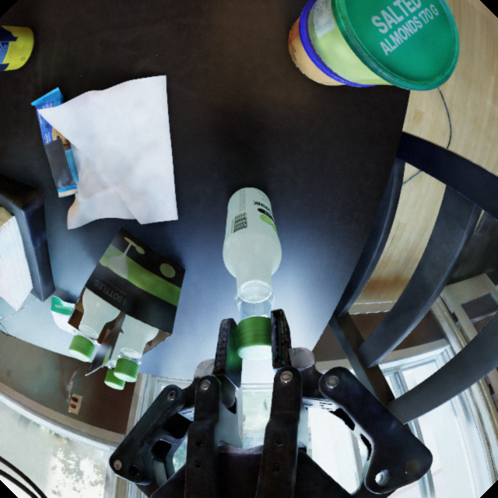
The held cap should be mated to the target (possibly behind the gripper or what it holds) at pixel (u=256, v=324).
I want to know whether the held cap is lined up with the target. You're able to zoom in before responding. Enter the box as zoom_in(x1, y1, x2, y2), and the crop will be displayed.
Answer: zoom_in(210, 260, 310, 360)
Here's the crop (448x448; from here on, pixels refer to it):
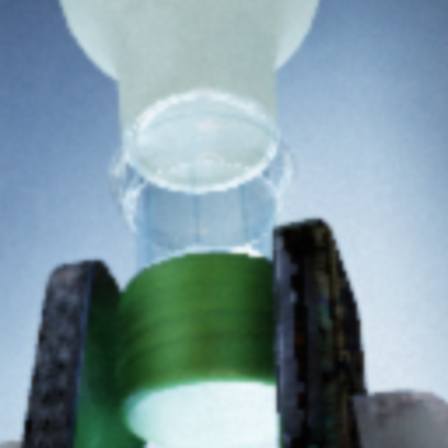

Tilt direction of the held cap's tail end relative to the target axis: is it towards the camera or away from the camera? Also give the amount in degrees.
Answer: 4° away

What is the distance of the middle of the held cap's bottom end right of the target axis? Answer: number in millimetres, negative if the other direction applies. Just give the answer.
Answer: +0.4

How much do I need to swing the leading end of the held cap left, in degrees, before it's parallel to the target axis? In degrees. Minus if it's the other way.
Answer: +1

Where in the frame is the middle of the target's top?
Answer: (209, 287)

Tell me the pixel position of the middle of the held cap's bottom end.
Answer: (213, 299)

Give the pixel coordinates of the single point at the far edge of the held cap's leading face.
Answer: (215, 342)

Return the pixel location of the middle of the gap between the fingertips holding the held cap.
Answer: (207, 285)

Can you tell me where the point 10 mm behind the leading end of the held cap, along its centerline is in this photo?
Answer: (215, 365)

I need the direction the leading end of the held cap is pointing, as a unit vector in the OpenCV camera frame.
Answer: [-0.01, -0.65, 0.76]

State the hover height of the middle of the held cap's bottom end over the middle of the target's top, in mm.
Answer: 3.7

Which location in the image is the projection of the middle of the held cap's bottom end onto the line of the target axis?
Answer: (210, 309)
